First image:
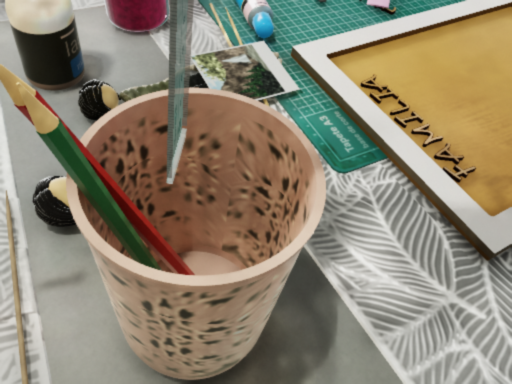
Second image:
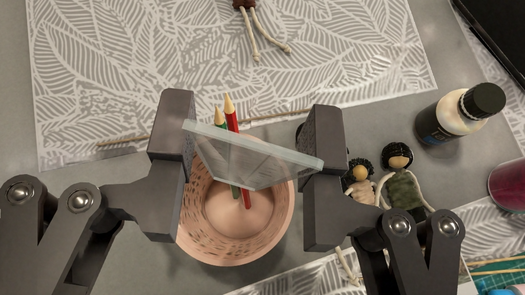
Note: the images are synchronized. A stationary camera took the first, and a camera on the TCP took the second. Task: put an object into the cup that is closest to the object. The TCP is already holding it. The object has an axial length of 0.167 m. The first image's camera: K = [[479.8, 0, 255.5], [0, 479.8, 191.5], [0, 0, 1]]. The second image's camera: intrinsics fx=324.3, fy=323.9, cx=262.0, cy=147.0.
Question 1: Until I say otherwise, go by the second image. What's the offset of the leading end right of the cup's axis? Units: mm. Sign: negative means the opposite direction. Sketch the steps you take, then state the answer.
Leading end at [234, 184], cup at [227, 196]
Gap along the axis ≈ 2.1 mm
Pushed straight in, it lands at [234, 184]
Its miss has a component of 6.4 px right
Scale that way ≈ 1.43 px/mm
Offset = 6.4 / 1.43 = 4.5 mm
Final answer: 4.5
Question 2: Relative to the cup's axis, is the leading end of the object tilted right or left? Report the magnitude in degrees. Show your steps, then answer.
Leading end at [234, 184]
50 mm back along its center line: [236, 179]
If it were straight, that would be at [226, 175]
The difference has a component of 9.8 px right
At about 1.83 px/mm, that's 9.8 / 1.83 = 5.4 mm
Its back end leans asin(5.4 / 50) = 6° that way, so its leading end points left
Final answer: Left, 6°
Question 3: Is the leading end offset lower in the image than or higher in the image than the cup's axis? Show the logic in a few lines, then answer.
Leading end at [234, 184], cup at [227, 196]
Gap along the axis ≈ 2.1 mm
Pushed straight in, it lands at [234, 184]
Its miss has a component of 11.8 px up in the image
Scale that way ≈ 1.43 px/mm
Offset = 11.8 / 1.43 = 8.3 mm
Final answer: Higher
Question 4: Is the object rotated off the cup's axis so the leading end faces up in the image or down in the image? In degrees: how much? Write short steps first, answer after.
Leading end at [234, 184]
50 mm back along its center line: [236, 179]
If it were straight, that would be at [226, 175]
The difference has a component of 4.2 px down in the image
At about 1.83 px/mm, that's 4.2 / 1.83 = 2.3 mm
Its back end leans asin(2.3 / 50) = 3° that way, so its leading end points up in the image
Final answer: Up, 3°
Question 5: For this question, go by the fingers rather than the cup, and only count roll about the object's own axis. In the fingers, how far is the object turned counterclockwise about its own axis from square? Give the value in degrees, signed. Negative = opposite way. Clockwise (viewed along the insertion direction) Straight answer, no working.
-12
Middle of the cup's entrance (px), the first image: [200, 170]
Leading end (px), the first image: [177, 159]
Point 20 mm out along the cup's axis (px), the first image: [202, 131]
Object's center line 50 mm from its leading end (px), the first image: [182, 30]
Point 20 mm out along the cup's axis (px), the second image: [224, 194]
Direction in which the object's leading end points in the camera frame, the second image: [-0.11, 0.16, 0.98]
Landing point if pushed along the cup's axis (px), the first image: [177, 163]
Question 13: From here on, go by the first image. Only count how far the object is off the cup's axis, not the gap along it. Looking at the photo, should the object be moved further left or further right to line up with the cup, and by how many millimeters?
Further right, 8.7 mm
